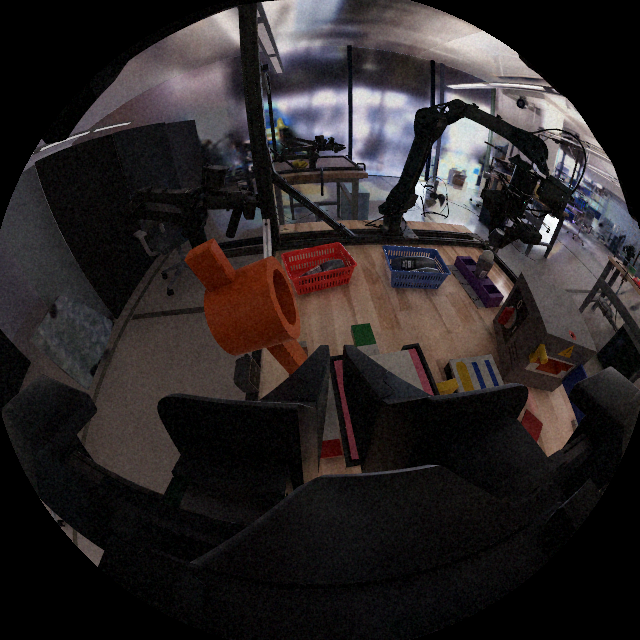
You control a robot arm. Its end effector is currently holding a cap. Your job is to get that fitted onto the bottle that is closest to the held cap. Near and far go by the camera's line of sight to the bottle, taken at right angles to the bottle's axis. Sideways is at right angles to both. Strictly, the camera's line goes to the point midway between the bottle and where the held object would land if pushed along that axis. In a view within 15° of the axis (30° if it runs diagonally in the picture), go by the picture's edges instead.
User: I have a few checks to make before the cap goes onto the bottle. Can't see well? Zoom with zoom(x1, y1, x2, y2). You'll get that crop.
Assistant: zoom(450, 220, 550, 320)
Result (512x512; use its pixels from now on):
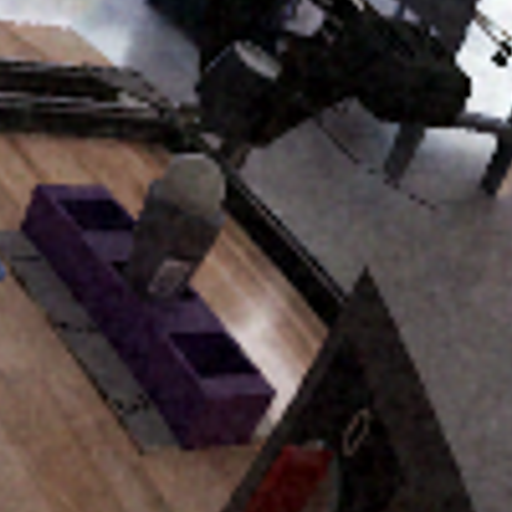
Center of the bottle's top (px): (205, 159)
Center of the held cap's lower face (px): (233, 110)
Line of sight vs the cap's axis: 65.9°
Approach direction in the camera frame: [0.04, 0.67, 0.74]

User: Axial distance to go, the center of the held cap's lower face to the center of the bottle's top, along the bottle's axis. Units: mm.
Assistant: Can't tell exactly at this size: about 0 to 55 mm. A closer look would help.
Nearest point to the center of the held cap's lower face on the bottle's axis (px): (225, 106)
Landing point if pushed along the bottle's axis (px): (212, 162)

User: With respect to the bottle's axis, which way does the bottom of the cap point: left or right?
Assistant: Left

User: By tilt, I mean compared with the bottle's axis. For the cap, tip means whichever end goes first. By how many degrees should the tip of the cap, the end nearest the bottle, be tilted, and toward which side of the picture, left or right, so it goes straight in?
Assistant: 6.9° to the right
